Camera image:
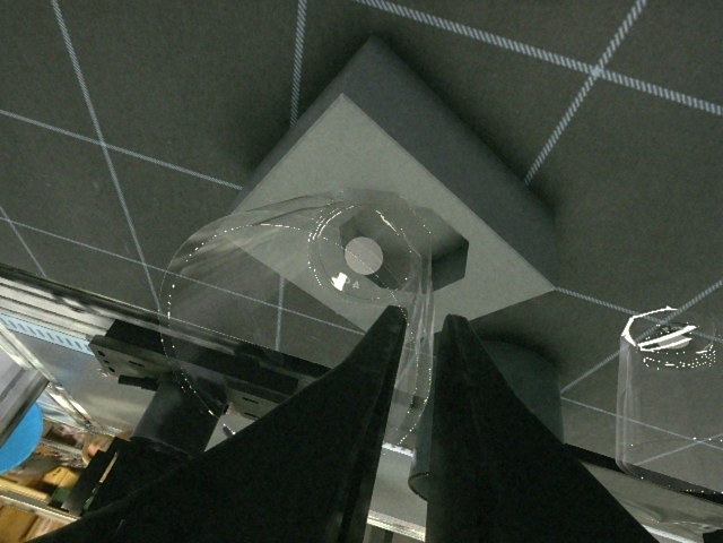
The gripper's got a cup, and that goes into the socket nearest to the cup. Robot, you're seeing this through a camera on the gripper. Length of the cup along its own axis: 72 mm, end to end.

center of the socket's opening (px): (402, 252)
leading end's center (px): (368, 250)
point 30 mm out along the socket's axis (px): (386, 312)
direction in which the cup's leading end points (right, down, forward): [0.27, -0.36, 0.89]
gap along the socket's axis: 16 mm
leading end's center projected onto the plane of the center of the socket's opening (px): (378, 220)
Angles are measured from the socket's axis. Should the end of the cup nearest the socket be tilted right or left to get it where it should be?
left
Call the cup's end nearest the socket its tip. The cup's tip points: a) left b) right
b
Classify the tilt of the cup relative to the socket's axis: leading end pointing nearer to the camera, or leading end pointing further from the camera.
further
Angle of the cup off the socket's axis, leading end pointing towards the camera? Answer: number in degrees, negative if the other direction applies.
-28
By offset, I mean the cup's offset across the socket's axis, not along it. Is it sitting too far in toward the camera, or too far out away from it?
Too far in toward the camera
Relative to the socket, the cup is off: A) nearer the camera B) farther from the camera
A
